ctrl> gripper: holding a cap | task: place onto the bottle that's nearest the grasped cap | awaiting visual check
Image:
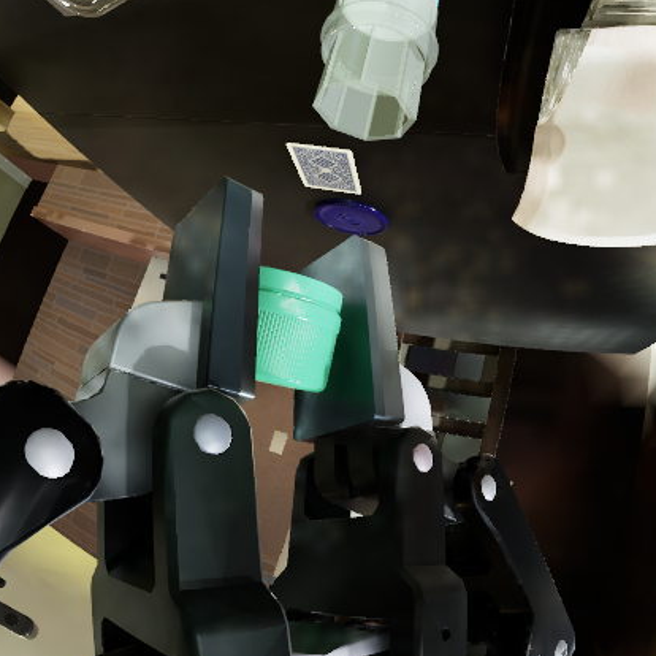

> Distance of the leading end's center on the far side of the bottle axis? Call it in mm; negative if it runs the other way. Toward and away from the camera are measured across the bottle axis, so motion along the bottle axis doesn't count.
11
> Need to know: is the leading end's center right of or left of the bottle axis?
left
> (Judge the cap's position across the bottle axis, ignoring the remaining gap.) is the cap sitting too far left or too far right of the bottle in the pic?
too far left
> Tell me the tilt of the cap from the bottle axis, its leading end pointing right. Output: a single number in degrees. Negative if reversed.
-3.7
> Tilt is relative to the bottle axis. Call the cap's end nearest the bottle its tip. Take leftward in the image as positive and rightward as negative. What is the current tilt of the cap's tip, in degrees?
3.7°
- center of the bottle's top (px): x=363, y=112
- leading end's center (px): x=277, y=284
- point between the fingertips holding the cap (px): x=280, y=237
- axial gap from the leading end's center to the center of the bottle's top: 35 mm
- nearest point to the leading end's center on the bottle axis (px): x=320, y=282
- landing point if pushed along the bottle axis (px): x=322, y=131
